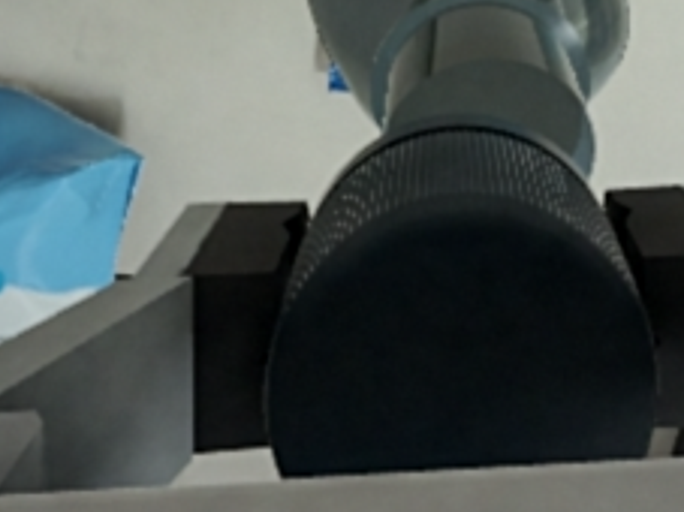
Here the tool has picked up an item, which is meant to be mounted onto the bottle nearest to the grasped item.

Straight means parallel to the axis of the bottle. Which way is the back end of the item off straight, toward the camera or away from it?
Toward the camera, by 14°.
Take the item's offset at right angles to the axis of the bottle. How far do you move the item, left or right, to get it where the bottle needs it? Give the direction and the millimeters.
5.4 mm right
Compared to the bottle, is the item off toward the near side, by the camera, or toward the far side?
Toward the far side, 1.9 mm.
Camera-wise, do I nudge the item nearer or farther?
nearer
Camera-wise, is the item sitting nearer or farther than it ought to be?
farther
